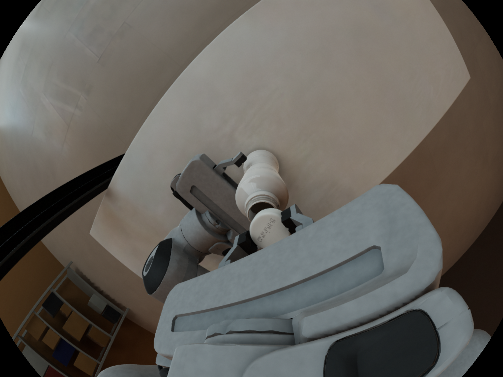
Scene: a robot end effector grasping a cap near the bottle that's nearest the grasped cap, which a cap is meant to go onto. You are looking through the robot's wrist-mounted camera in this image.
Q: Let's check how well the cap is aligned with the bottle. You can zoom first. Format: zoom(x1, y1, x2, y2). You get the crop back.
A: zoom(220, 180, 320, 280)
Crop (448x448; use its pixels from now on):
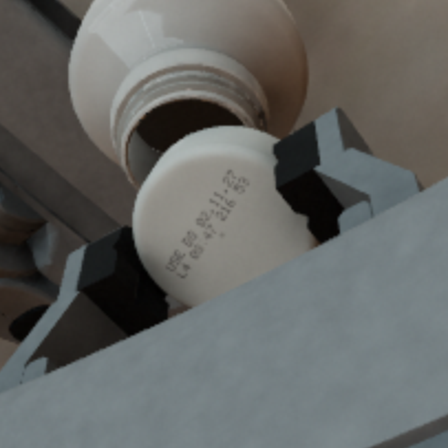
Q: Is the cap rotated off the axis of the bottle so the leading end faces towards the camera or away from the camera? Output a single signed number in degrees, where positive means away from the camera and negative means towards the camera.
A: 12
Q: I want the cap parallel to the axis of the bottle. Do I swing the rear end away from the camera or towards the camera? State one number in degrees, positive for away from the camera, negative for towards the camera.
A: 12
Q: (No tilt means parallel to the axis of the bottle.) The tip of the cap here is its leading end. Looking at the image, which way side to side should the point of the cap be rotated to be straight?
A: Left
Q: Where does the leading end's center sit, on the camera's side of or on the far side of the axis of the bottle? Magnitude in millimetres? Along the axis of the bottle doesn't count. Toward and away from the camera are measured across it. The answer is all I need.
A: 0.5 mm to the camera's side
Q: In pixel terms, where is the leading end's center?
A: (233, 212)
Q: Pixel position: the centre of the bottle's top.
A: (190, 156)
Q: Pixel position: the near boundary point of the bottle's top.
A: (186, 93)
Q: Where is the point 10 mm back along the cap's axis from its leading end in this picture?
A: (225, 231)
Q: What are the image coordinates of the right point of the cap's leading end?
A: (325, 212)
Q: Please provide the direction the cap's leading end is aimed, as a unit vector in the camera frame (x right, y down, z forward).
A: [0.26, -0.20, 0.94]
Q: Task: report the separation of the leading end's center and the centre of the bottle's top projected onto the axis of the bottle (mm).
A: 24.8
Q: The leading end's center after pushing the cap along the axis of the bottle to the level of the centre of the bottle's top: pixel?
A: (228, 151)
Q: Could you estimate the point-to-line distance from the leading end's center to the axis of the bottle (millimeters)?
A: 8.8
